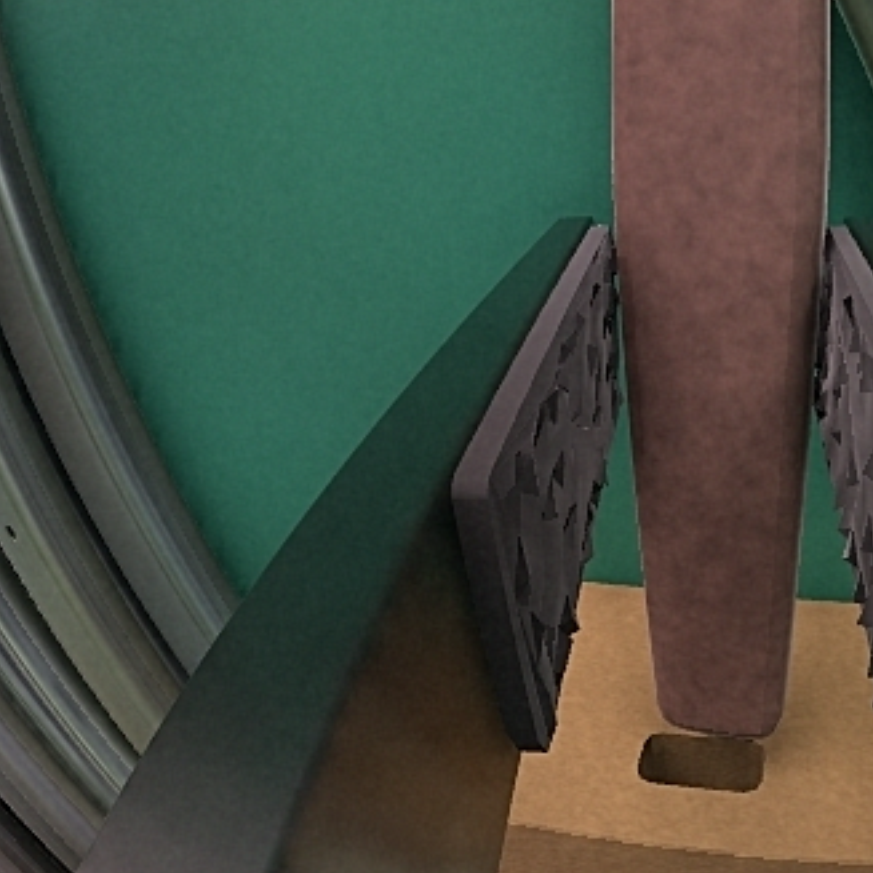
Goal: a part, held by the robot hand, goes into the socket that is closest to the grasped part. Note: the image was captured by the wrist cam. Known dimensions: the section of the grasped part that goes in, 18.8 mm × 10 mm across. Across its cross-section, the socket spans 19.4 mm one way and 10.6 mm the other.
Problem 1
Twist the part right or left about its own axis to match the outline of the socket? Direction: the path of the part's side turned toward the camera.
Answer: right
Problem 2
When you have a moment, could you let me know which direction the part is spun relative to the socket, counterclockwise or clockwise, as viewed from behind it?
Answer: Clockwise
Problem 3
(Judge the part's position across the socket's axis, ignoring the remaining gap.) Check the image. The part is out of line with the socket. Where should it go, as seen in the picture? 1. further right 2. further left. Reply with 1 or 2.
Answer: 2
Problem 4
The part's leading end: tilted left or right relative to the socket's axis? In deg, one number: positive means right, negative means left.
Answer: -1
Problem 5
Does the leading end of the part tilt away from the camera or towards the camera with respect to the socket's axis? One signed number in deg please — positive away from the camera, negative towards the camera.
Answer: -2
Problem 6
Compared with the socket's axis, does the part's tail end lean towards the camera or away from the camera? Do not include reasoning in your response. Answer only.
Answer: away
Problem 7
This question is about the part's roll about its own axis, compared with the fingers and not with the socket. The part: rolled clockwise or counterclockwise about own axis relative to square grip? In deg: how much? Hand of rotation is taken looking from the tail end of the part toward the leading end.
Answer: 12° clockwise
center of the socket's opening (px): (701, 761)
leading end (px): (722, 718)
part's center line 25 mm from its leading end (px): (722, 582)
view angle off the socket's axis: 40°
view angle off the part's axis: 45°
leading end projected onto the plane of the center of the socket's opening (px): (723, 760)
